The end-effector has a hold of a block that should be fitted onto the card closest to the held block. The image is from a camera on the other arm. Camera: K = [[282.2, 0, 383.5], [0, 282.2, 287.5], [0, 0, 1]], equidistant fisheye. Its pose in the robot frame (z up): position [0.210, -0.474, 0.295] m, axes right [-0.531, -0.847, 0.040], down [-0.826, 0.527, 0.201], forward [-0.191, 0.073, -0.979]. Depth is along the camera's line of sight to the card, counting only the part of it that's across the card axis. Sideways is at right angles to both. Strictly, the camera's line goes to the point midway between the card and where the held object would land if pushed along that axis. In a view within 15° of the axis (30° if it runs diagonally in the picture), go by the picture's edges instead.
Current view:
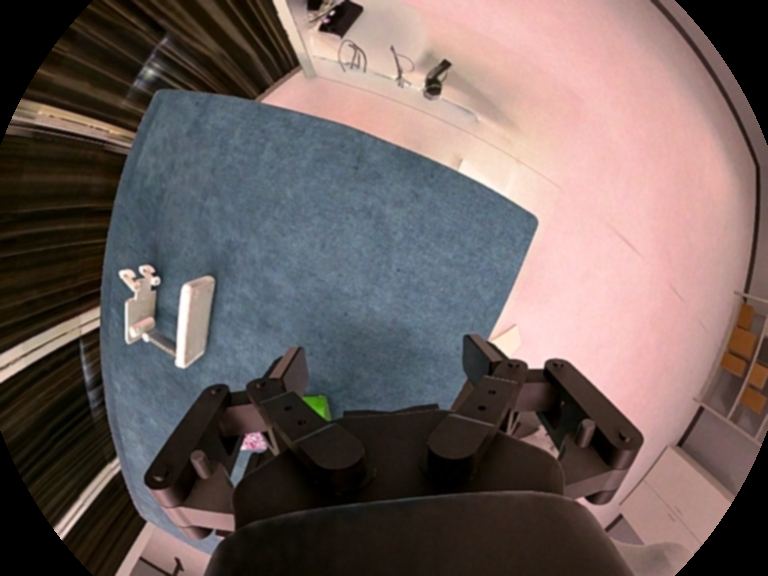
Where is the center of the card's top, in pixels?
x=311, y=421
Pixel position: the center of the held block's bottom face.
x=308, y=414
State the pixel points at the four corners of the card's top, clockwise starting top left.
x=285, y=396, x=326, y=395, x=336, y=443, x=298, y=442
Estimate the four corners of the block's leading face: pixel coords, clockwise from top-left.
x=281, y=396, x=325, y=395, x=334, y=429, x=292, y=429
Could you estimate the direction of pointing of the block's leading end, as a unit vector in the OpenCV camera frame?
[-0.07, -0.31, 0.95]
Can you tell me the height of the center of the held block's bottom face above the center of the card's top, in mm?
10 mm
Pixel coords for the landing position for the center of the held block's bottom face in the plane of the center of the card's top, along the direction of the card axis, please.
x=309, y=409
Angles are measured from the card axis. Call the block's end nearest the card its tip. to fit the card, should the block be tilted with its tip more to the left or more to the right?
right
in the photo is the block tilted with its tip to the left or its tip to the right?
left
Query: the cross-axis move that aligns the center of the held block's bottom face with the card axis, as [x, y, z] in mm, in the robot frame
[-17.6, 10.5, 0.0]
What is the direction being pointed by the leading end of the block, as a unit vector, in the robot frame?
[0.11, -0.04, -0.99]
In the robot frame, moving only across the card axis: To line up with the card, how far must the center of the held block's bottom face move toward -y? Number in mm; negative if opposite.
-10
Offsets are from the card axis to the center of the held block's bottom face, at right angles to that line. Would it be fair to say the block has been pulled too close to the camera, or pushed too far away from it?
pulled
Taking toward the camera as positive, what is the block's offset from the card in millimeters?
19 mm
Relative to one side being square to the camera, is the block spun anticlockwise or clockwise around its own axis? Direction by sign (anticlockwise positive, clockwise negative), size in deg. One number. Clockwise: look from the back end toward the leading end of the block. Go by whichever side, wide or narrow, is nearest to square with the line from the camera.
+21
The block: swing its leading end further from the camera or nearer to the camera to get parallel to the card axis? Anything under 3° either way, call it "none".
further
